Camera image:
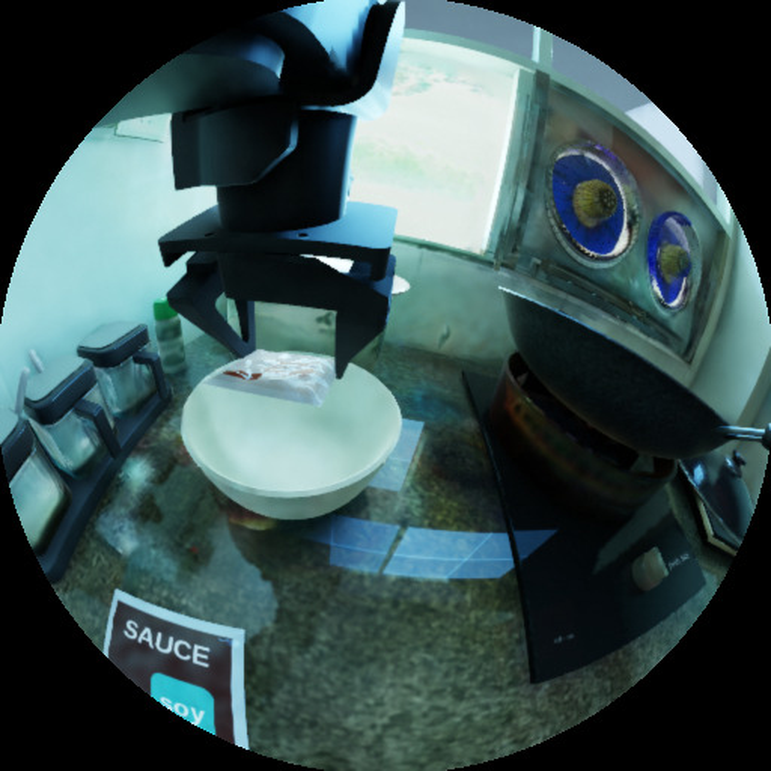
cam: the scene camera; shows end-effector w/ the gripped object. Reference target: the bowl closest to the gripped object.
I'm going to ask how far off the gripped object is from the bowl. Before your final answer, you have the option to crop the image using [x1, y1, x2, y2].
[30, 220, 490, 680]
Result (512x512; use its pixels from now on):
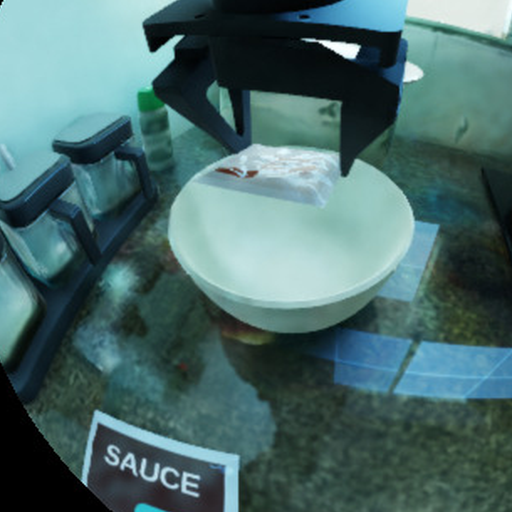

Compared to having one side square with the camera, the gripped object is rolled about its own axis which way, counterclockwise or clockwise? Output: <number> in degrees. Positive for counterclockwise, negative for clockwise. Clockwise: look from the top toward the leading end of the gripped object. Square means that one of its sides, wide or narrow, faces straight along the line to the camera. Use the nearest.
-19

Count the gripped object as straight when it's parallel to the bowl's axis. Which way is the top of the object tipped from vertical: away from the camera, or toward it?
away

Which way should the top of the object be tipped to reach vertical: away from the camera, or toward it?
toward

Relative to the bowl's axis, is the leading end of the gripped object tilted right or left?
Left

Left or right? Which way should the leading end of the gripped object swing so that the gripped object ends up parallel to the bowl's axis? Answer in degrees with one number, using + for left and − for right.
-4

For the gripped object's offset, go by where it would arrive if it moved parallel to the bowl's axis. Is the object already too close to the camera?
Yes

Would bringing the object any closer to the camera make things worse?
Yes
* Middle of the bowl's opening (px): [290, 200]
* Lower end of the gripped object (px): [278, 168]
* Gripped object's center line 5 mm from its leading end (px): [279, 159]
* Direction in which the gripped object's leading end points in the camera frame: [-0.18, 0.93, 0.33]
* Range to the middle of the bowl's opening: 19.5 cm
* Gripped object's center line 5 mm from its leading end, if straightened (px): [278, 160]
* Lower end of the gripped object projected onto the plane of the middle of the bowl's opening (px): [280, 218]
